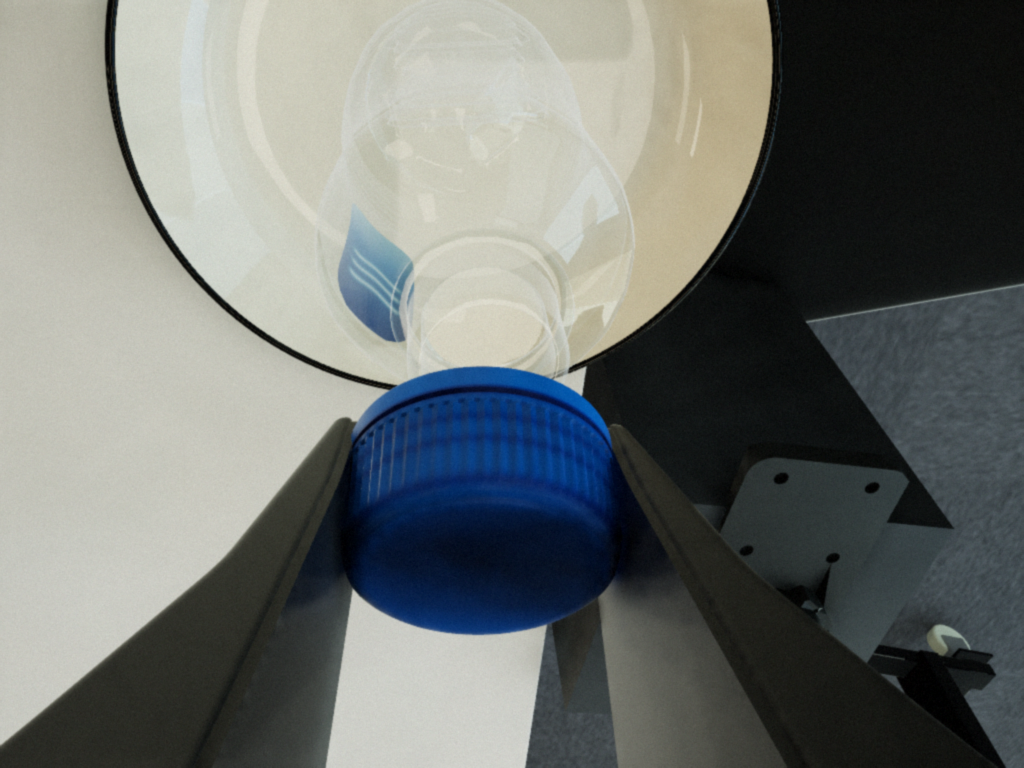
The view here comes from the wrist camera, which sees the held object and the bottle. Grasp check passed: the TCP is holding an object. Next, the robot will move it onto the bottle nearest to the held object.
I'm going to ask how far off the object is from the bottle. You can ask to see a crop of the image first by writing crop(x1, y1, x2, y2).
crop(250, 100, 880, 730)
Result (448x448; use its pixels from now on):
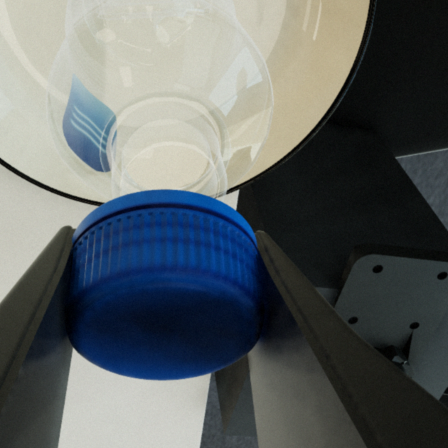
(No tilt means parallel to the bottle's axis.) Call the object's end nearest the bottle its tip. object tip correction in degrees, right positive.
-4
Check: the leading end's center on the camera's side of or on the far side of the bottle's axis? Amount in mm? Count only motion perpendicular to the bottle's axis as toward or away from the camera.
9.9 mm to the camera's side
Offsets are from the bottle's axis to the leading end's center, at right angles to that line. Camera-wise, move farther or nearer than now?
Farther
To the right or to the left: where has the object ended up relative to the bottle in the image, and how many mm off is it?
To the left, 2.4 mm
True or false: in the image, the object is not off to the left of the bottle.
False
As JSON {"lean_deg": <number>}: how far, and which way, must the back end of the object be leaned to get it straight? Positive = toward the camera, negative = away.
{"lean_deg": 12}
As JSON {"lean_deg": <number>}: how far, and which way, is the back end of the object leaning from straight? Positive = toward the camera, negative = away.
{"lean_deg": -12}
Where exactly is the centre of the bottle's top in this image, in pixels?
(169, 188)
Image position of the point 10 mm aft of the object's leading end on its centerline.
(164, 301)
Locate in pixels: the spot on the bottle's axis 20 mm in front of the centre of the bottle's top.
(176, 242)
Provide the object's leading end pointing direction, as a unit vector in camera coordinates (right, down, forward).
[-0.03, -0.73, 0.68]
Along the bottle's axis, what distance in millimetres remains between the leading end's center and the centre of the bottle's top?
34.9 mm
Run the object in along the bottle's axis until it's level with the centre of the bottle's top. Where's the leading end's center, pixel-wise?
(155, 152)
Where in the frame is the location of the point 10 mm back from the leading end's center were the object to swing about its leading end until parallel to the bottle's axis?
(167, 292)
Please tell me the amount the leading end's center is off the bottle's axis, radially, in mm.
10.2
